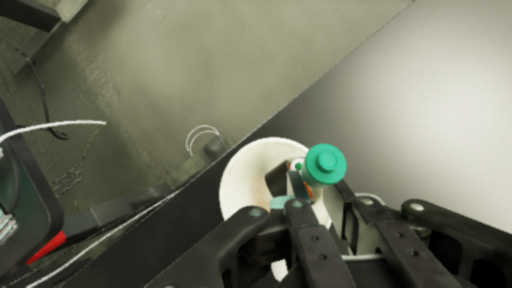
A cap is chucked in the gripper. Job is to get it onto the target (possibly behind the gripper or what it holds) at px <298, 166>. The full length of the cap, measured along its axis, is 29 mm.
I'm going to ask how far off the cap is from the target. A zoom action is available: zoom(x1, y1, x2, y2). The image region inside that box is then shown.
zoom(280, 130, 380, 230)
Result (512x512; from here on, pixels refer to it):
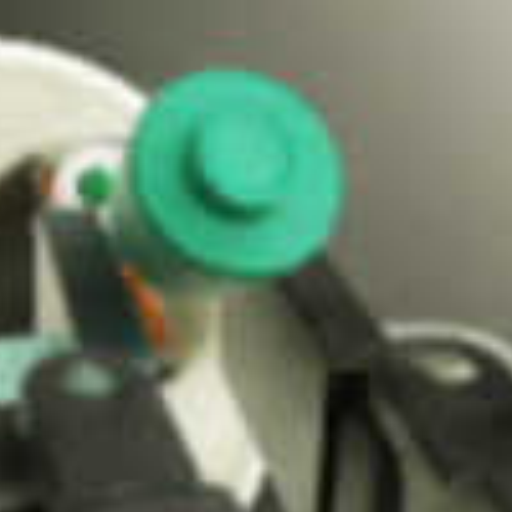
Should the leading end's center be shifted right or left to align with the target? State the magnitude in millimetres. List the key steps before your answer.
Leading end at (185,222), target at (94,185)
Gap along the axis ≈ 28.6 mm
Pushed straight on, it lands at (207,203)
Its miss has a component of 113.8 px right
Scale that way ≈ 8.3 px/mm
Offset = 113.8 / 8.3 = 13.7 mm
Final answer: 13.7 mm left
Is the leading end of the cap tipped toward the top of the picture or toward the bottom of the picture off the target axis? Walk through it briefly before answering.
Leading end at (185,222)
20 mm back along its center line: (227,171)
If it were straight, that would be at (163,240)
The difference has a component of 67.9 px toward the top of the picture
At about 11.16 px/mm, that's 67.9 / 11.16 = 6.1 mm
Its rear end leans asin(6.1 / 20) = 18° that way, so its leading end points toward the bottom of the picture
Final answer: down
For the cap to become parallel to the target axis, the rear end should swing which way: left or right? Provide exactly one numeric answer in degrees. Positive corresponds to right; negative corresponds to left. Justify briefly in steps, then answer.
Leading end at (185,222)
20 mm back along its center line: (227,171)
If it were straight, that would be at (163,240)
The difference has a component of 61.9 px right
At about 11.34 px/mm, that's 61.9 / 11.34 = 5.5 mm
Its rear end leans asin(5.5 / 20) = 16° that way, so its leading end points left
Final answer: -16
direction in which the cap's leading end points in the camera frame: [0.00, 0.32, 0.95]
